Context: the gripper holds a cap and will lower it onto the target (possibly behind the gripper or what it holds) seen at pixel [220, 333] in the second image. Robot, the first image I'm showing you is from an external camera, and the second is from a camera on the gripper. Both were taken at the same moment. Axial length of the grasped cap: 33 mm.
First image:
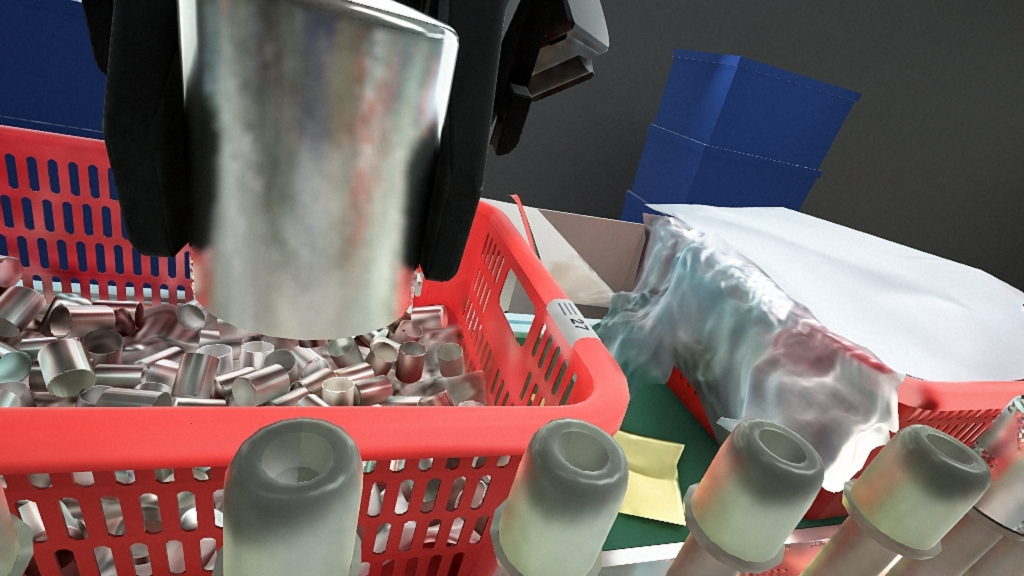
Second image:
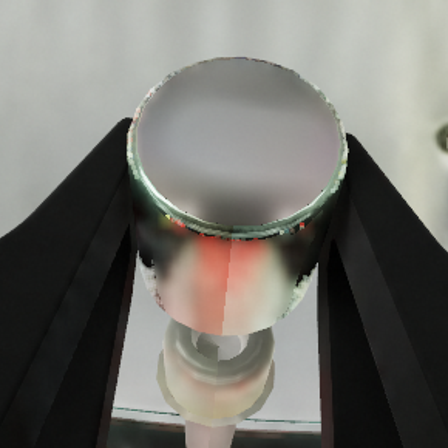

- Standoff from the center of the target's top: 31.5 mm

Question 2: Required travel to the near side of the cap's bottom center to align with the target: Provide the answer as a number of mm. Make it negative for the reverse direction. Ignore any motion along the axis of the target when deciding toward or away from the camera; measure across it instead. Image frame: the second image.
2.2

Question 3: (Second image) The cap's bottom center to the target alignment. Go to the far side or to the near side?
Near side

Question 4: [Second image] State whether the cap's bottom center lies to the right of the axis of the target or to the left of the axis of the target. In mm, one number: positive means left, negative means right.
0.3
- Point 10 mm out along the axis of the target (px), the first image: [302, 402]
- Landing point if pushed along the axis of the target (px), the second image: [219, 322]
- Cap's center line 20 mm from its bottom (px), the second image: [233, 189]
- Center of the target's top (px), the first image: [298, 452]

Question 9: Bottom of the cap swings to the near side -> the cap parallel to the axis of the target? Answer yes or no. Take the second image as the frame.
No

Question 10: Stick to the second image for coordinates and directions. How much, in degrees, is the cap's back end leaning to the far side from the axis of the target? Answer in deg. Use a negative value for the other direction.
2
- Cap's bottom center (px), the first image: [311, 281]
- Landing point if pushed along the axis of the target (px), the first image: [299, 463]
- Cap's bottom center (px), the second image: [227, 255]
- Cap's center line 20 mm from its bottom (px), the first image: [323, 120]
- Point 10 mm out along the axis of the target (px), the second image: [222, 316]
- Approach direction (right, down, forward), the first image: [-0.23, 0.88, 0.42]
